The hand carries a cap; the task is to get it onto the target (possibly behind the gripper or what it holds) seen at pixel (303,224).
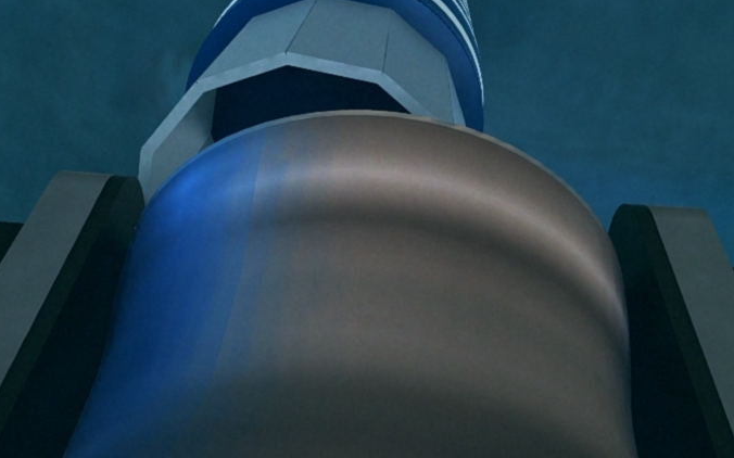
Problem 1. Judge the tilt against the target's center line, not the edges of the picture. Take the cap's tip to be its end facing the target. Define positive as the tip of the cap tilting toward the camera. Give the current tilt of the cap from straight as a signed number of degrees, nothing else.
16

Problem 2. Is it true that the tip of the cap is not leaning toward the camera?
No

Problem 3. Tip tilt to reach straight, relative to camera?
16° away from the camera.

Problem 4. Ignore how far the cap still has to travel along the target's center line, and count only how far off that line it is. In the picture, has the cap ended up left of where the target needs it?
No
